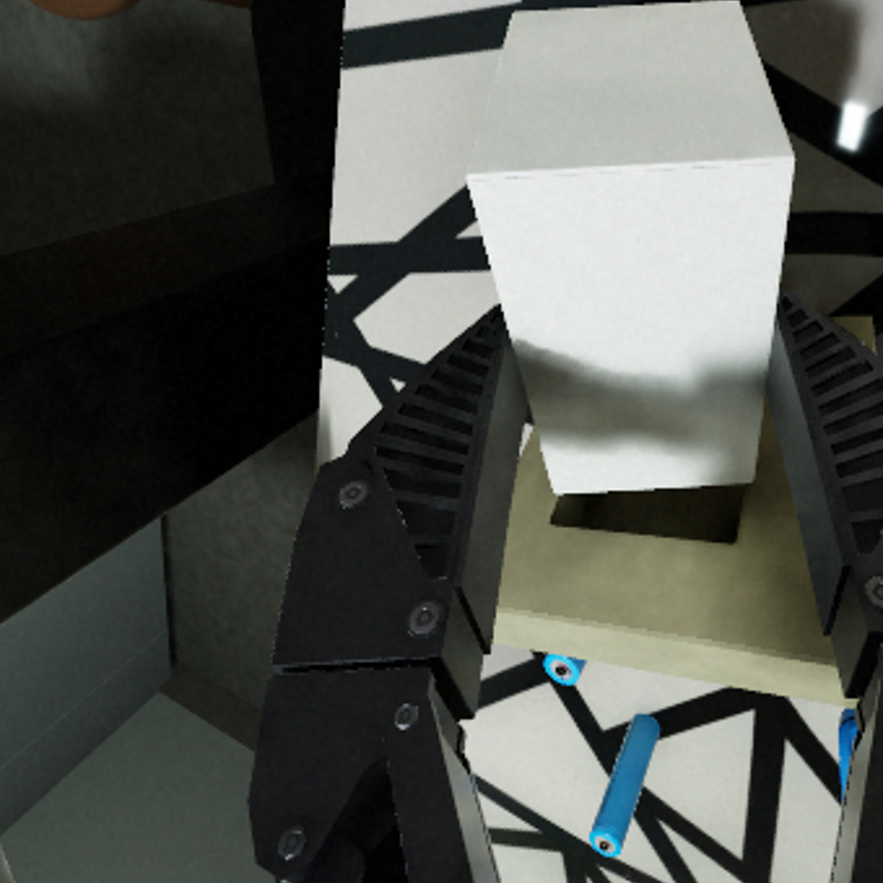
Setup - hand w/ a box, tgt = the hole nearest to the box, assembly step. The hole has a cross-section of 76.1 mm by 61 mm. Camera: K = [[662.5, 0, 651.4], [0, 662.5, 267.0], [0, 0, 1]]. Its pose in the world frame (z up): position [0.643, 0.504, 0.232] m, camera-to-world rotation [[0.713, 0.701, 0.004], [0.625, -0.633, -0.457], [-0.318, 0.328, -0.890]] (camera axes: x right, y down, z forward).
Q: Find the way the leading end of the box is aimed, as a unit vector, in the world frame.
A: [0.54, -0.75, -0.38]
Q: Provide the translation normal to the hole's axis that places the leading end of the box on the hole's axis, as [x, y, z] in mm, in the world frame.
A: [1.3, 0.4, 2.1]
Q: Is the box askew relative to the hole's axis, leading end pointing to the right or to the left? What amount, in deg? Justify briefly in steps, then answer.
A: Leading end at x=649, y=387
50 mm back along its center line: x=641, y=277
If it were straight, that would be at x=604, y=271
The difference has a component of 32.5 px to the right
At about 3.57 px/mm, that's 32.5 / 3.57 = 9.1 mm
Its back end leans asin(9.1 / 50) = 10° that way, so its leading end points to the left
So: Left, 10 deg
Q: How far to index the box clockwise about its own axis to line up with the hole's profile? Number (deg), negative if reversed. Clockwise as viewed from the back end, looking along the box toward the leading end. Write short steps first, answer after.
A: Across its leading end, its midline runs from x=561, y=392 to x=737, y=382
Matched to the hole, that would run from x=565, y=372 to x=737, y=402
So it's rolled about 16° anticlockwise
So: 16
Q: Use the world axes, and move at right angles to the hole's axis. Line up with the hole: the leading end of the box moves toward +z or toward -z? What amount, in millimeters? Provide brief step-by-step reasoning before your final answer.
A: Move to the right ≈ -0.2 mm, along [0.41, 0.78, -0.48]
Move further from the camera ≈ -2.5 mm, along [-0.56, -0.20, -0.80]
z: -0.2 × -0.48 + -2.5 × -0.8 = 2.1 mm
So: +z, 2.1 mm
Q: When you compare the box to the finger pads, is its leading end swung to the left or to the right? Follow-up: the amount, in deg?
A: 0 deg
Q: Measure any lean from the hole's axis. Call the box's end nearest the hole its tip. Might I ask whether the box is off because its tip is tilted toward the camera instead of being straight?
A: No
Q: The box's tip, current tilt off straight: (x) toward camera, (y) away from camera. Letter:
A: y
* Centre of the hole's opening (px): x=665, y=430
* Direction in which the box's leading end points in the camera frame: [0.04, 0.73, 0.68]
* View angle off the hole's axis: 40 deg
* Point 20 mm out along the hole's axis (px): x=650, y=392
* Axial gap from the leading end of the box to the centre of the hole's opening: 19.8 mm
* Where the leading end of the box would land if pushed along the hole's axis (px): x=664, y=425
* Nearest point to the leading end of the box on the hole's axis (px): x=650, y=393
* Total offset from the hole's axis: 2.5 mm
